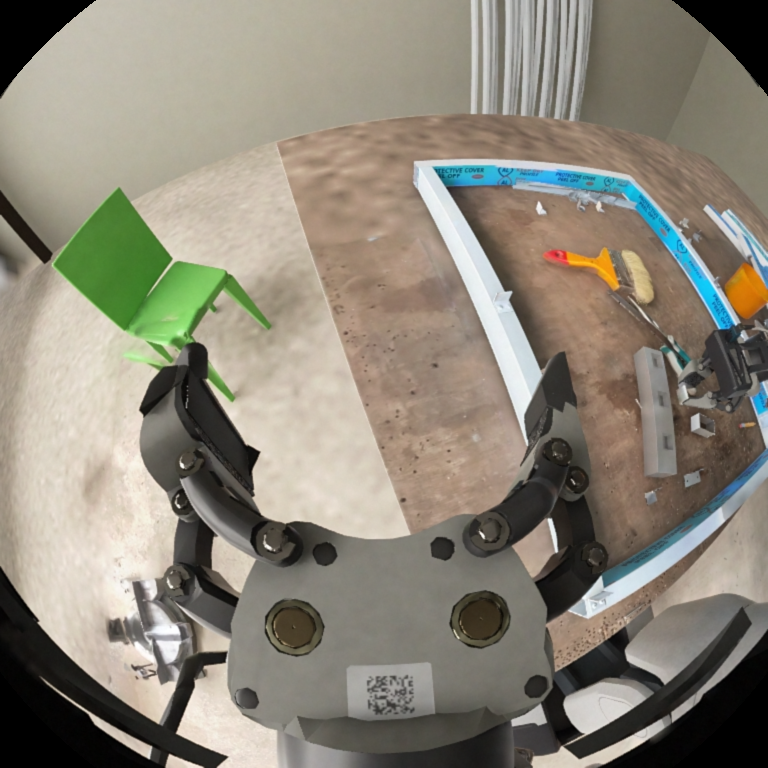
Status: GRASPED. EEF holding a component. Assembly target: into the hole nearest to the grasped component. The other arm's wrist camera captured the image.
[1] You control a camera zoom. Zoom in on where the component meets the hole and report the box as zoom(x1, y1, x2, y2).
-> zoom(610, 350, 710, 450)
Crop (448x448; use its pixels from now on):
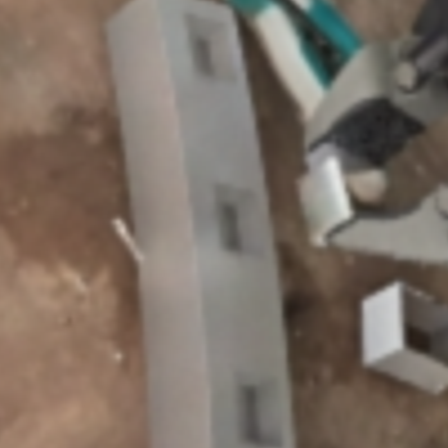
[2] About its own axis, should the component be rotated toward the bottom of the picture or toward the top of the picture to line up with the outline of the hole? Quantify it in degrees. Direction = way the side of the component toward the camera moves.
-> Can't tell exactly from this view: somewhere between 33.0 degrees up and 5.0 degrees up. A closer look or another angle would help.
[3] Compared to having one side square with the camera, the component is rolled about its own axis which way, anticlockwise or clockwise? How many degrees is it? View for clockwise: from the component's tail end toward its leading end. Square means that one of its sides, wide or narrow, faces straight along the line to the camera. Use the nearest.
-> Unclear from this view: probably between 40.0 degrees clockwise and 13.0 degrees clockwise. I'd look again from closer, or from another side.
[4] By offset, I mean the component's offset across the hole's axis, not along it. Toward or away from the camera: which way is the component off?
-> Away from the camera
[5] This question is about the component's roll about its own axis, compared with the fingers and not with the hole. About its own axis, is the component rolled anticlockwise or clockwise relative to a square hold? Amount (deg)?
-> Can't tell exactly from this view: somewhere between 8.0 degrees clockwise and 20.0 degrees anticlockwise. I'd look again from closer, or from another side.
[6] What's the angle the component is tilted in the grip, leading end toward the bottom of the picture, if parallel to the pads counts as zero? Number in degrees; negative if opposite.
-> 0.7
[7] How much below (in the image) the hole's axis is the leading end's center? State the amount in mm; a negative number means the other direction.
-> 11.9
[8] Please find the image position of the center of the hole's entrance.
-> (239, 220)
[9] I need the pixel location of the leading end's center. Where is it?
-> (323, 212)
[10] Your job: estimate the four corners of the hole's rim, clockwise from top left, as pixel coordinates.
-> (212, 181), (256, 191), (265, 258), (221, 249)
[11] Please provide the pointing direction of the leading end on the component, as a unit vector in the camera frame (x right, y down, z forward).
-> [0.09, 0.40, 0.91]
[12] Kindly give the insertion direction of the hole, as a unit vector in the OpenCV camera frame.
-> [0.02, 0.40, 0.92]
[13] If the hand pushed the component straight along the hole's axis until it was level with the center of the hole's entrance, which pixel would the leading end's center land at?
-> (269, 243)
